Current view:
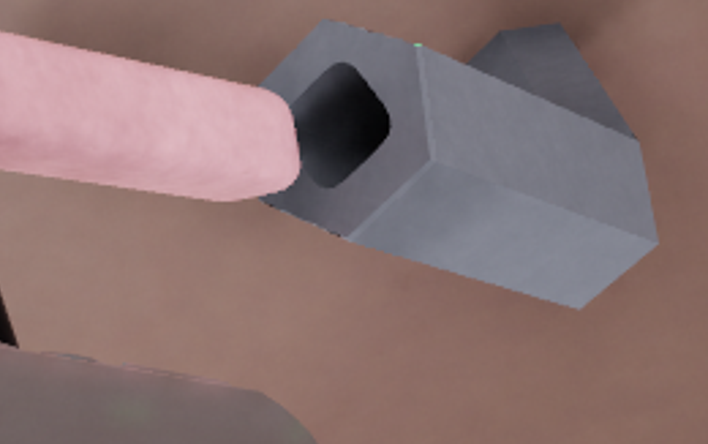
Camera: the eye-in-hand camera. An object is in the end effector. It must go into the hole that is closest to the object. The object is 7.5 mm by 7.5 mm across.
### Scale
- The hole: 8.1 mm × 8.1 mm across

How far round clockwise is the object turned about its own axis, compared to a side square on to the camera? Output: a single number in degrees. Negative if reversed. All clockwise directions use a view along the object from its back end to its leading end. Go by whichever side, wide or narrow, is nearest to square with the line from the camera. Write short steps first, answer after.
Across its leading end, its midline runs from (259, 104) to (274, 196)
Square to the camera, that would run from (273, 103) to (259, 196)
So it's rolled about 21° counterclockwise
Answer: -21

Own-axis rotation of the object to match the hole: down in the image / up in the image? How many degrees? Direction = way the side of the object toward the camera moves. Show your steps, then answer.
Across its leading end, its midline runs from (259, 104) to (274, 196)
Matched to the hole, that would run from (241, 115) to (292, 185)
So it's rolled about 29° down in the image
Answer: 29 degrees up

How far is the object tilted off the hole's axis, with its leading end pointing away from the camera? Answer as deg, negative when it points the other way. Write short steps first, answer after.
If it were straight, the object would be seen about 40° from end-on
It's seen about 35° from end-on
Its back end leans 40 - 35 = 5° towards the camera, so its leading end points away from the camera
Answer: 5
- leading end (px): (266, 149)
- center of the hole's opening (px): (334, 124)
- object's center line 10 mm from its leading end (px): (181, 134)
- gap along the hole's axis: 6.0 mm
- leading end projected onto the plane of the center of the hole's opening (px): (316, 166)
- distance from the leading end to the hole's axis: 3.5 mm
